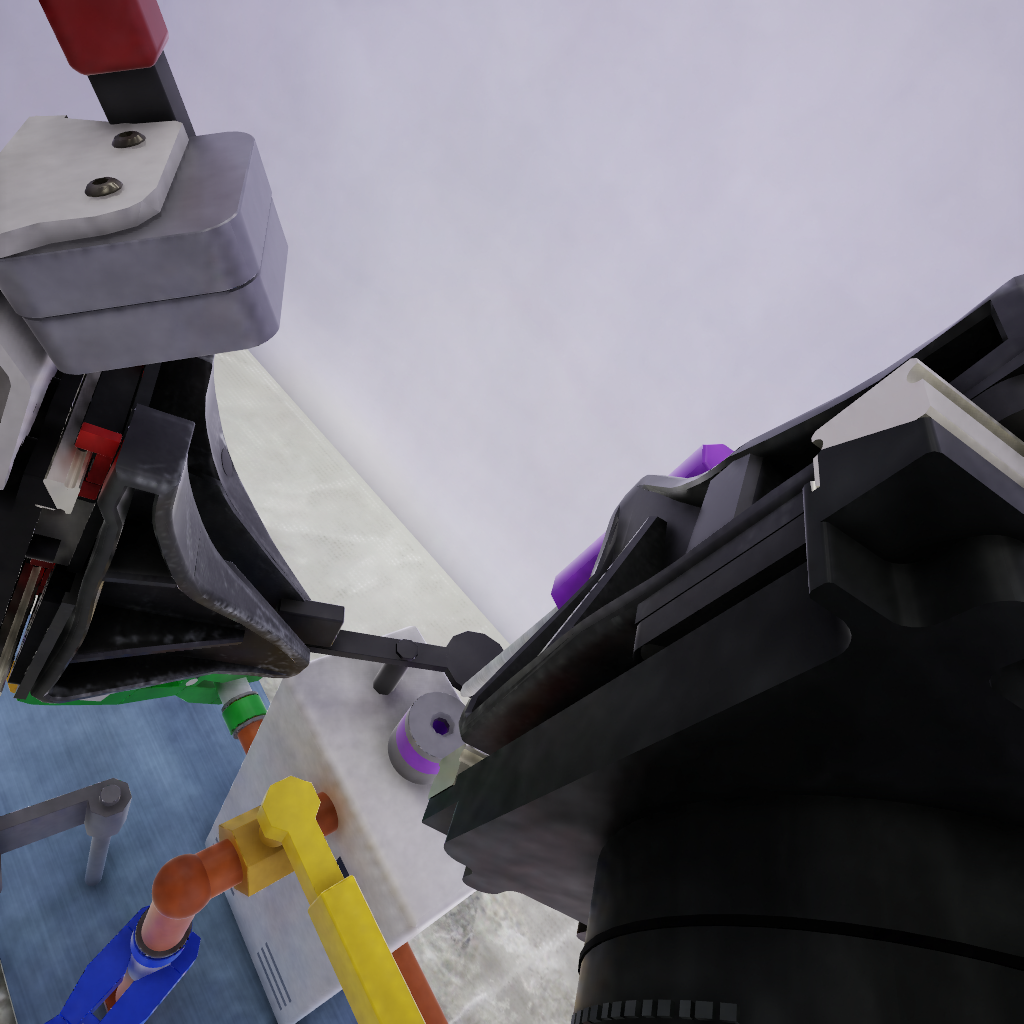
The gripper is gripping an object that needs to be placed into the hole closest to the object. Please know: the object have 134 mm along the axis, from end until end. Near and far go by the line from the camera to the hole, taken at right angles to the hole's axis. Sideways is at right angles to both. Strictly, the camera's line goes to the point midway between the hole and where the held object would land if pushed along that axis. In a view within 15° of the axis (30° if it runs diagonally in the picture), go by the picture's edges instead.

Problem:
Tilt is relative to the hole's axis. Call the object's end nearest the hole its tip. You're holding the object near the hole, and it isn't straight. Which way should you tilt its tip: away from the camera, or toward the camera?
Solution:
toward

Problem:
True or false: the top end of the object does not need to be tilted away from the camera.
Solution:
False

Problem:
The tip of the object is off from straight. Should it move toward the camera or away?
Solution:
toward

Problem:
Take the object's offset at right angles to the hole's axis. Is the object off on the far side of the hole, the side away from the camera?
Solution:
No

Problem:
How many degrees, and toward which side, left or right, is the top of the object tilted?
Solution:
6.5 degrees, right

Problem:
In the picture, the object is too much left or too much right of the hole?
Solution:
Too much left

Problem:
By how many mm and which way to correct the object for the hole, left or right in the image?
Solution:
1 mm right

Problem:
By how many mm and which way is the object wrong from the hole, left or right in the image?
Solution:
1 mm left
